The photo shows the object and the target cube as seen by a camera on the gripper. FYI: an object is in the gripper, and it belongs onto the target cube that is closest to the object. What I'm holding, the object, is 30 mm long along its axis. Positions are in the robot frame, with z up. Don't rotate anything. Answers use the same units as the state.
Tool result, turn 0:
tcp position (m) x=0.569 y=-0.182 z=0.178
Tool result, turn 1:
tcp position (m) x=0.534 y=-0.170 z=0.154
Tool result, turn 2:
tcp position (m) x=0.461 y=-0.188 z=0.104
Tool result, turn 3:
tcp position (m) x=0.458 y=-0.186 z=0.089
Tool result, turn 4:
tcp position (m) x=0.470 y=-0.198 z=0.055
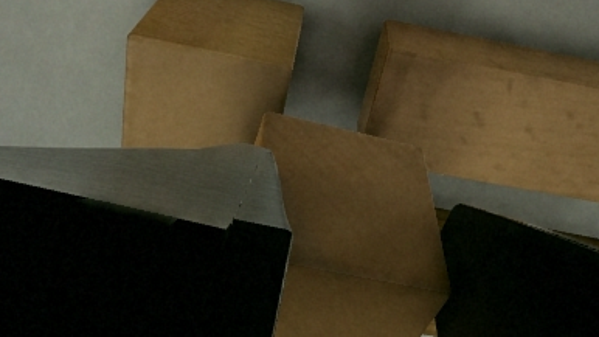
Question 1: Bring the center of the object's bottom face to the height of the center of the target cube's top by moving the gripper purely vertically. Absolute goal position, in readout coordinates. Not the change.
x=0.470 y=-0.198 z=0.050
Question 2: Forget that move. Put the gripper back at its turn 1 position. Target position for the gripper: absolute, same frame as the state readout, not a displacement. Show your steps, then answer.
Now at x=0.470 y=-0.198 z=0.055
Move by x=0.064 y=0.028 z=0.099
x: 0.470 + 0.064 = 0.534
y: -0.198 + 0.028 = -0.170
z: 0.055 + 0.099 = 0.154
Answer: x=0.534 y=-0.170 z=0.154
